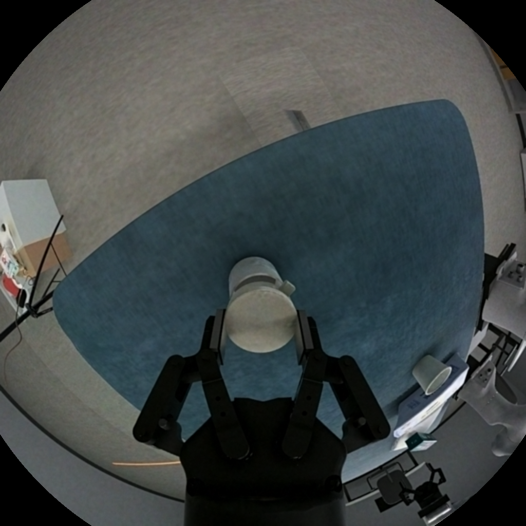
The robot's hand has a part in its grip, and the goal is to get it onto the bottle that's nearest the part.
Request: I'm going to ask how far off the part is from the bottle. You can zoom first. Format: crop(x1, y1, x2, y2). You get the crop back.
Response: crop(200, 240, 330, 370)
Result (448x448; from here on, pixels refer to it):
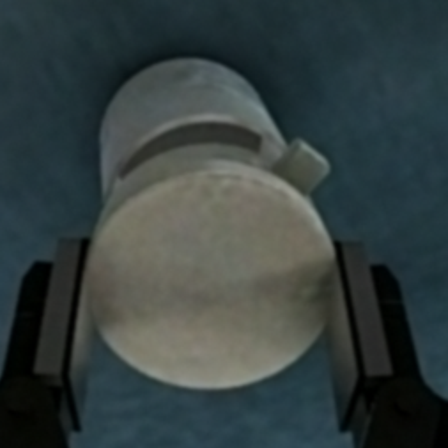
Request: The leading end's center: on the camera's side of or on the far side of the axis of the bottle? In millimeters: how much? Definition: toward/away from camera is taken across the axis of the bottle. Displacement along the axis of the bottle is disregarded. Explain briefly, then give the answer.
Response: Leading end at (209, 249), bottle at (205, 209)
Gap along the axis ≈ 6.0 mm
Pushed straight on, it lands at (205, 236)
Its miss has a component of 26.4 px away from the camera
Scale that way ≈ 3.61 px/mm
Offset = 26.4 / 3.61 = 7.3 mm
So: 7.3 mm to the far side
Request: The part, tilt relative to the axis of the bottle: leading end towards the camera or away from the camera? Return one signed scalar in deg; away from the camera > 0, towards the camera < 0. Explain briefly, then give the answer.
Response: If it were straight, the part would be seen about 32° from end-on
It's seen about 28° from end-on
Its rear end leans 32 - 28 = 4° towards the camera, so its leading end points away from the camera
So: 4
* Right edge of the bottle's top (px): (303, 181)
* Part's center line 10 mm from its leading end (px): (210, 270)
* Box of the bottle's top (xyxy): [102, 113, 304, 293]
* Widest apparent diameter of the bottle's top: 203 px
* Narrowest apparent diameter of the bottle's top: 178 px
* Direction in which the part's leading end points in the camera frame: [-0.03, -0.25, 0.97]
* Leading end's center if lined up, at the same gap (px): (209, 221)
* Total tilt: 7 deg
